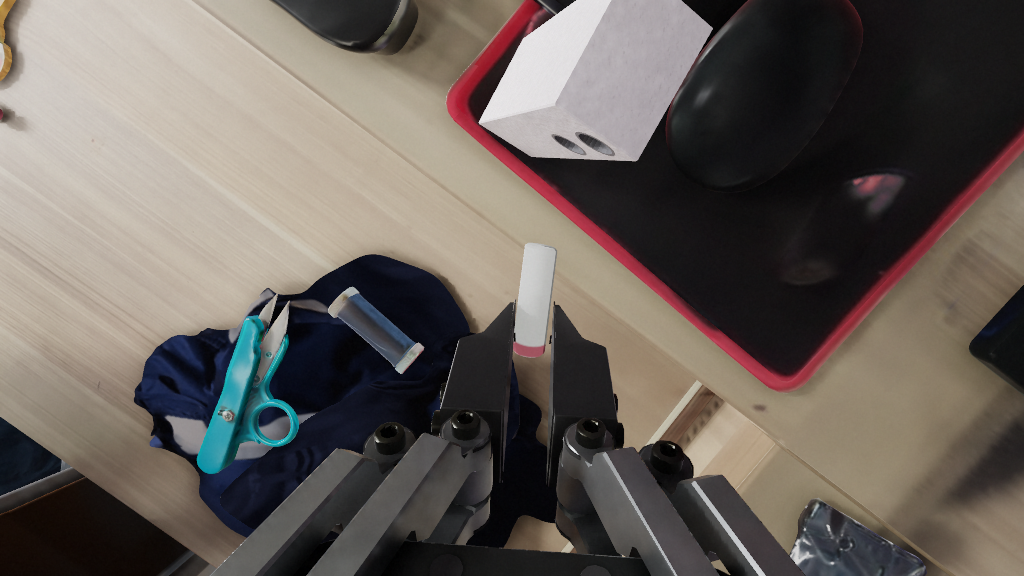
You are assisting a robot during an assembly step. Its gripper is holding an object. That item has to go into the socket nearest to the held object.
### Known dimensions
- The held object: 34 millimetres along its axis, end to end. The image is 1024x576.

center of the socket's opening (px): (595, 144)
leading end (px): (541, 243)
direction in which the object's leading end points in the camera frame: [0.12, -0.99, -0.10]
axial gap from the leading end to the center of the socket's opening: 32.9 mm
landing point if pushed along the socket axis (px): (596, 145)
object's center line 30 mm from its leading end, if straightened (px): (493, 329)

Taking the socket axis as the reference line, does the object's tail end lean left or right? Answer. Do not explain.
right

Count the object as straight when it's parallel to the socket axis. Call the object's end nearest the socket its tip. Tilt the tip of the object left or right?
Right

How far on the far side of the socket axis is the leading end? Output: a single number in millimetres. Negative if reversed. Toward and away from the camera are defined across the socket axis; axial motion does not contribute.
+0.4

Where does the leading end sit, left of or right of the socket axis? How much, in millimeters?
right, 0.6 mm
